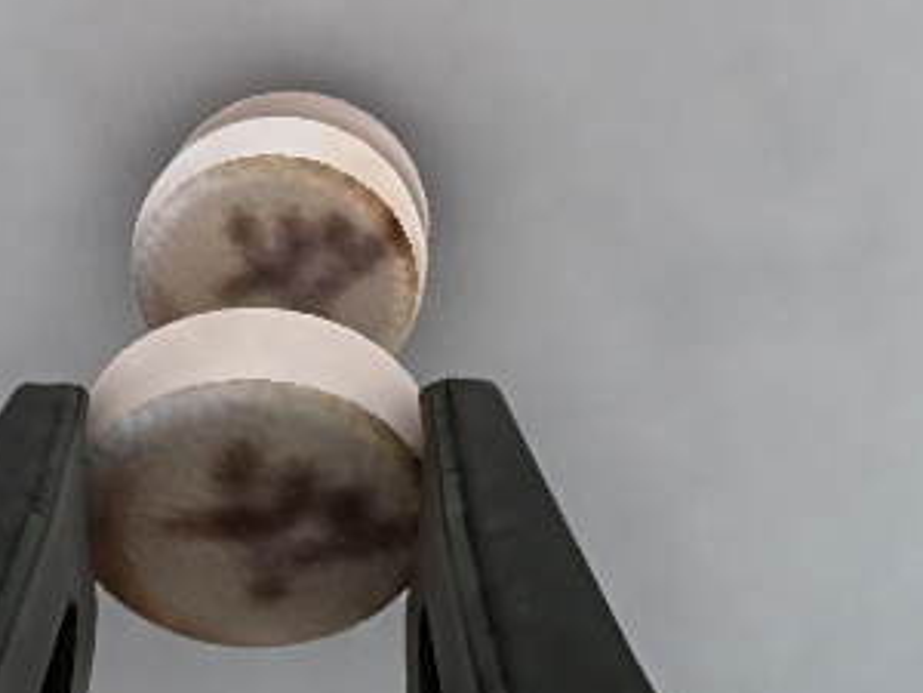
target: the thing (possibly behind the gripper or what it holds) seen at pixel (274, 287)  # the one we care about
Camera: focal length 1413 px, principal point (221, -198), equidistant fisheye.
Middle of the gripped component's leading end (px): (256, 444)
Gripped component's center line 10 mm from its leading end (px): (252, 529)
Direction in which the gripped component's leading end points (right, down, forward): [0.05, -0.20, 0.98]
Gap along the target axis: 23 mm
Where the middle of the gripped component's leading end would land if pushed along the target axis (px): (277, 304)
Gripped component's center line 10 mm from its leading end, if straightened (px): (244, 522)

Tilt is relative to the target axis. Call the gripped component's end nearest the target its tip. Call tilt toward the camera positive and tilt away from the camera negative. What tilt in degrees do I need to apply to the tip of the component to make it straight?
-3°

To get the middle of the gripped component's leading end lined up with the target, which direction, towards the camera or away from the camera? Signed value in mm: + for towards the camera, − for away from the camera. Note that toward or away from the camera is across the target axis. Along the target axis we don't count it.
+2

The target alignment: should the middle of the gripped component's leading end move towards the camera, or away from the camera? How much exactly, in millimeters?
2 mm towards

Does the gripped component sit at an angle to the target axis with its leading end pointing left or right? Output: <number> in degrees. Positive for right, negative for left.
-4

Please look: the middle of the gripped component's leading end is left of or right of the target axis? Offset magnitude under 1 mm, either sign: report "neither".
neither

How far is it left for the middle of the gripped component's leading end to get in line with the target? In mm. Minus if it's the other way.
0
